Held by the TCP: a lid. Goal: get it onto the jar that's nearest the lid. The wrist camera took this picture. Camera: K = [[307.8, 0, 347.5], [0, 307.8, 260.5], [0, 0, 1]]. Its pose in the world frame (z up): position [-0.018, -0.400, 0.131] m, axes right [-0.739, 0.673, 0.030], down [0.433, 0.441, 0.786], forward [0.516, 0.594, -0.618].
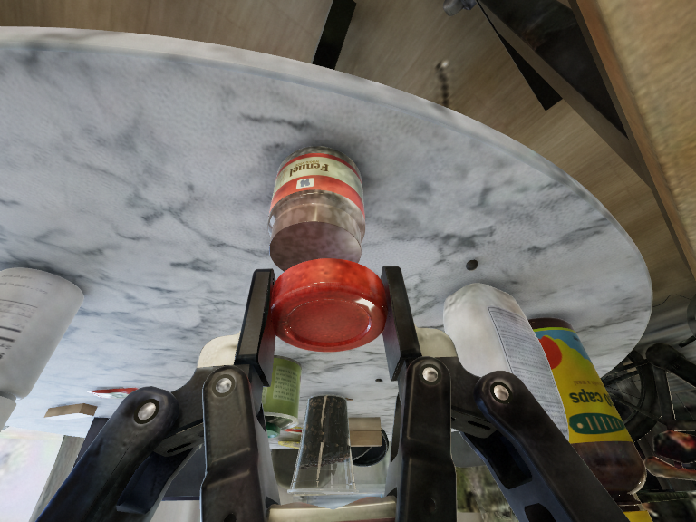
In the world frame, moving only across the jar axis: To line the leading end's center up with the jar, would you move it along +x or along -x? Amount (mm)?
4.2 mm +x
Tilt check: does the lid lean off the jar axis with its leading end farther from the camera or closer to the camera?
Farther
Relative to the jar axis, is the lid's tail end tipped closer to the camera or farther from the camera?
Closer
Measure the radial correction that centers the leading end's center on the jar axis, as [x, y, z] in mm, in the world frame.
[4.2, -4.3, 0.0]
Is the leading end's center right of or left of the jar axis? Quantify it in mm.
6.0 mm right
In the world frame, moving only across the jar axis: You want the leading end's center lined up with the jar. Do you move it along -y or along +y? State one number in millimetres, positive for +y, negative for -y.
-4.3
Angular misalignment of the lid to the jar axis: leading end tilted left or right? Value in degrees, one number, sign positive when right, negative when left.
0.1
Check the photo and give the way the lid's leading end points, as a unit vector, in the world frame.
[0.07, 0.06, -1.00]
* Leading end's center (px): (329, 296)
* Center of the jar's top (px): (315, 254)
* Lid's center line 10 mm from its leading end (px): (329, 318)
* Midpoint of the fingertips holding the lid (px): (328, 278)
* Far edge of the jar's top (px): (315, 280)
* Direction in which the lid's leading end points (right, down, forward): [-0.04, -0.73, 0.69]
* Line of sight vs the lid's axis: 53.1 degrees
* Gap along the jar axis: 21.4 mm
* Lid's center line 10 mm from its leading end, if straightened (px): (329, 319)
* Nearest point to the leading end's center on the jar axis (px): (313, 296)
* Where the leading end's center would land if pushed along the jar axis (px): (329, 254)
